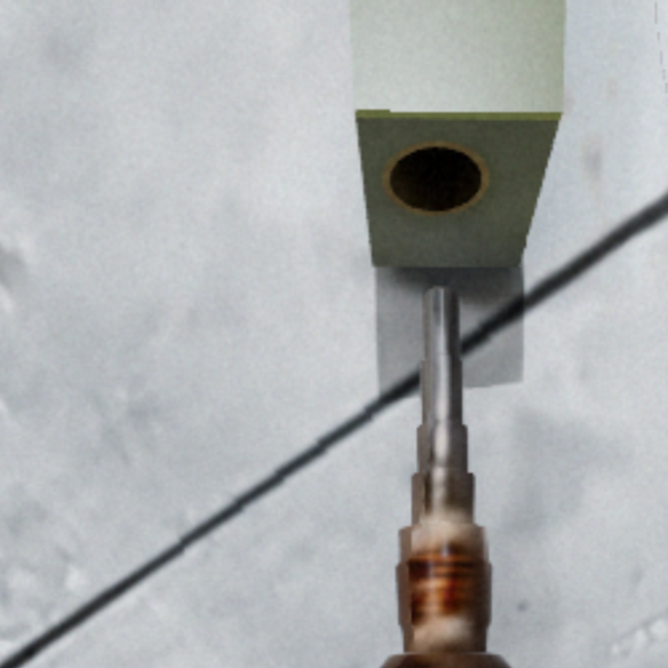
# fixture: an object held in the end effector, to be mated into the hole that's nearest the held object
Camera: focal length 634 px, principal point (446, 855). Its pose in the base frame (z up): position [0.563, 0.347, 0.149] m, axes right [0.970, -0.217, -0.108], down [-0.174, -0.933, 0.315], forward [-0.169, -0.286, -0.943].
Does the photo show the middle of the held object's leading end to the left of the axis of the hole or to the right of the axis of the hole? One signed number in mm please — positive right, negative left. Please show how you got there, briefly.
Leading end at (441, 294), hole at (435, 181)
Gap along the axis ≈ 17.0 mm
Pushed straight in, it lands at (438, 148)
Its miss has a component of 3.2 px right
Scale that way ≈ 6.75 px/mm
Offset = 3.2 / 6.75 = 0.5 mm
Answer: 0.5

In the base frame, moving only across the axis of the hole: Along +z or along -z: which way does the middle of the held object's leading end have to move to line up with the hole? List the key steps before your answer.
Move right ≈ -0.5 mm, along [0.97, -0.20, -0.11]
Move to the far side ≈ 6.7 mm, along [-0.11, 0.02, -0.99]
z: -0.5 × -0.11 + 6.7 × -0.99 = -6.6 mm
Answer: -z

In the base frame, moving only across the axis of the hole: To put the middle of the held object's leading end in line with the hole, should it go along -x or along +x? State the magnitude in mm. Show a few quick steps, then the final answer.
Move right ≈ -0.5 mm, along [0.97, -0.20, -0.11]
Move to the far side ≈ 6.7 mm, along [-0.11, 0.02, -0.99]
x: -0.5 × 0.97 + 6.7 × -0.11 = -1.2 mm
Answer: 1.2 mm -x

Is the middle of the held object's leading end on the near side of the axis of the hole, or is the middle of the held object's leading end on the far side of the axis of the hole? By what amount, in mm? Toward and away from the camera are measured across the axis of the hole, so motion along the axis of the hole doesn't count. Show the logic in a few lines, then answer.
Leading end at (441, 294), hole at (435, 181)
Gap along the axis ≈ 17.0 mm
Pushed straight in, it lands at (438, 148)
Its miss has a component of 32.4 px to the near side
Scale that way ≈ 4.84 px/mm
Offset = 32.4 / 4.84 = 6.7 mm
Answer: 6.7 mm to the near side

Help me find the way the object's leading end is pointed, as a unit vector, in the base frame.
[0.21, 0.98, -0.02]

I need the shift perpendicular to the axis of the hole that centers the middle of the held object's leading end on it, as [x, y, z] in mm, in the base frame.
[-1.2, 0.2, -6.6]

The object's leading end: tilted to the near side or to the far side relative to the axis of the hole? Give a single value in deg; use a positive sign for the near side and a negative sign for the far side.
-1

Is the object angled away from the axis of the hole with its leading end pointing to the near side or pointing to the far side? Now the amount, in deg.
1° to the far side

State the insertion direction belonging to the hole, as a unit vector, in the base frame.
[0.20, 0.98, 0.00]

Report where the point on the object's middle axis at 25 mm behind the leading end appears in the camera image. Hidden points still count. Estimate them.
(443, 480)

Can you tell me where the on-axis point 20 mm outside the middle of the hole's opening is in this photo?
(438, 338)

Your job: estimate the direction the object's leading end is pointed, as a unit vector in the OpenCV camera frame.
[-0.01, -0.96, -0.30]

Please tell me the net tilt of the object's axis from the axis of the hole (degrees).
1
